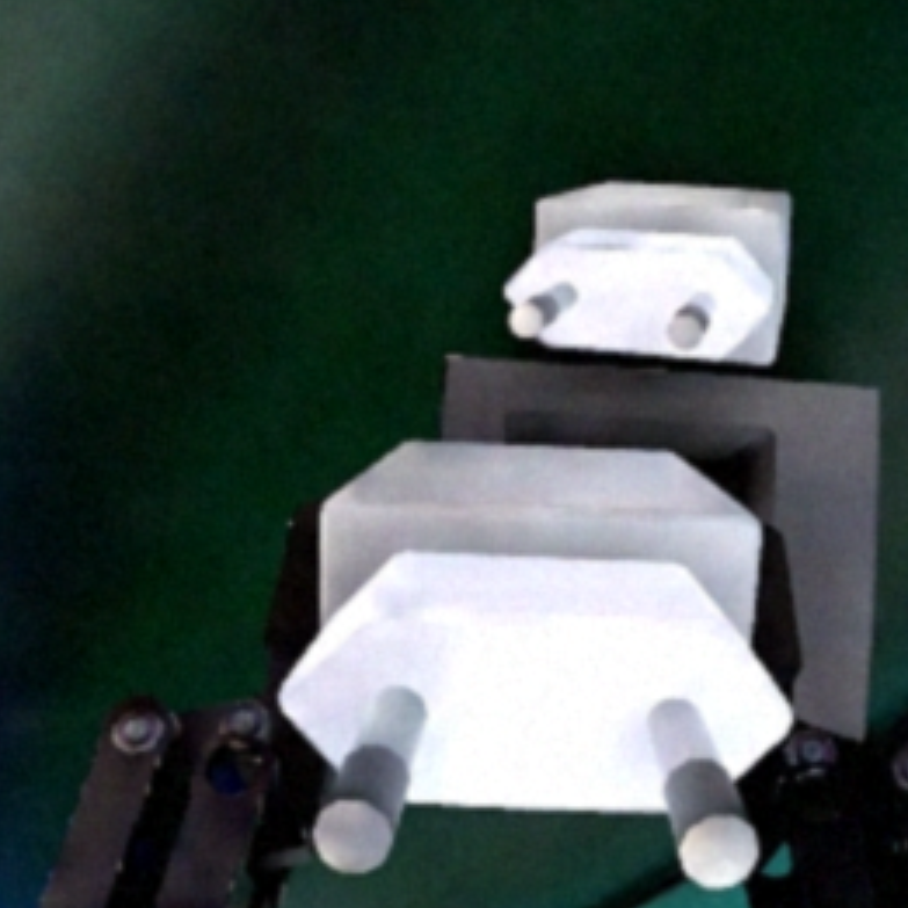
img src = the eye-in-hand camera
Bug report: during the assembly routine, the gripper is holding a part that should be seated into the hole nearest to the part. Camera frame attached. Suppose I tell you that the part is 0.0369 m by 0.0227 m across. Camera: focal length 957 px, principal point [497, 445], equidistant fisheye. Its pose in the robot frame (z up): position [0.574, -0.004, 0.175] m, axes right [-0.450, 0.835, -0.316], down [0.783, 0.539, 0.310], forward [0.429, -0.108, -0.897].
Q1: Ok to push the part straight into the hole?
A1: No. Swing the part's rear end 14° up in the image, pivoting on its leading end. Shift the part 14.6 mm right and 3.7 mm up in the image. Then slide it straight in.
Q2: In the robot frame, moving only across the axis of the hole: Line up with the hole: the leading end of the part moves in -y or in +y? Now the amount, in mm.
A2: +y, 10.2 mm
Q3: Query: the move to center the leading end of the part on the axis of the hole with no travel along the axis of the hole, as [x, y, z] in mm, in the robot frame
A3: [-9.4, 10.2, -5.8]
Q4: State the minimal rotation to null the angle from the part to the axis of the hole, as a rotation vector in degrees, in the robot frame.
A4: [6, -12, 4]
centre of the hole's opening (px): [638, 506]
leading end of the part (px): [535, 530]
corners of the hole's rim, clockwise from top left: [504, 408], [776, 427], [769, 604], [491, 587]
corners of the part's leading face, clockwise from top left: [400, 439], [678, 451], [666, 616], [396, 605]
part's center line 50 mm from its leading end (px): [536, 644]
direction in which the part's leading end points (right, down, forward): [0.04, -0.10, 0.99]
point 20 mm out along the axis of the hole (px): [656, 493]
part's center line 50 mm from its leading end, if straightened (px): [540, 494]
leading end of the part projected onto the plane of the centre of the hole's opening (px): [535, 533]
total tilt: 14°
